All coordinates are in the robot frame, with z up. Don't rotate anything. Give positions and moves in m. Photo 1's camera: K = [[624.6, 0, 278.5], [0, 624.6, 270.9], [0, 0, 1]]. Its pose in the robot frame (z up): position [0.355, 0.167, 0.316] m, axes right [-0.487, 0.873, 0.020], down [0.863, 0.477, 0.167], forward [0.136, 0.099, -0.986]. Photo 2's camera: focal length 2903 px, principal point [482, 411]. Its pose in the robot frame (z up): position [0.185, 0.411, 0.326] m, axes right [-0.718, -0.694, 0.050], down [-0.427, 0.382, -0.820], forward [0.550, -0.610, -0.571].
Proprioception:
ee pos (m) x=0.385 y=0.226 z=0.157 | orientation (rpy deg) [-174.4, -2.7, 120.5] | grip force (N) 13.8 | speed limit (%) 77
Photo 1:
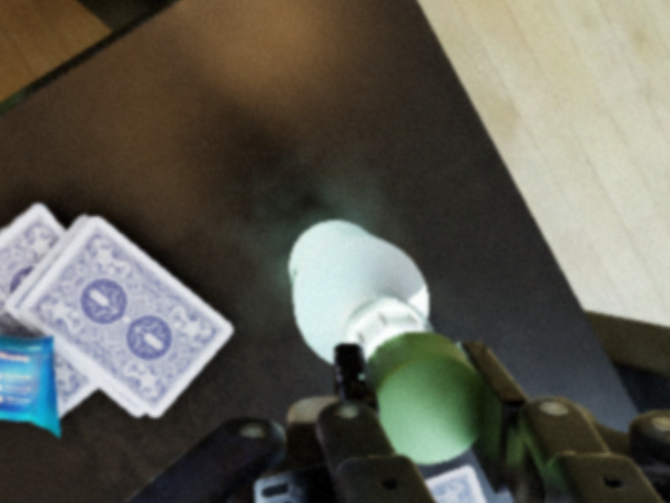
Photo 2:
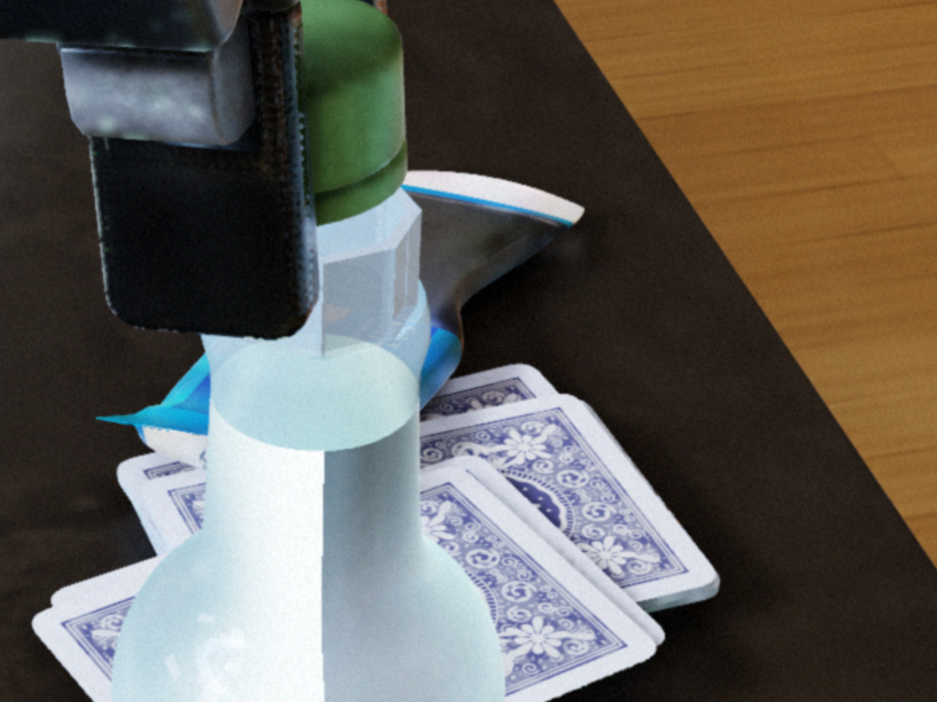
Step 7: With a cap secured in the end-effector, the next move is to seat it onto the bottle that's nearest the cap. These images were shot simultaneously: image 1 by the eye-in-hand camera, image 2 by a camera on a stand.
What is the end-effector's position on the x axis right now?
0.385 m
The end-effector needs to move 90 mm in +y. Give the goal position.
x=0.385 y=0.316 z=0.157
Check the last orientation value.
[-174.4, -2.7, 120.5]
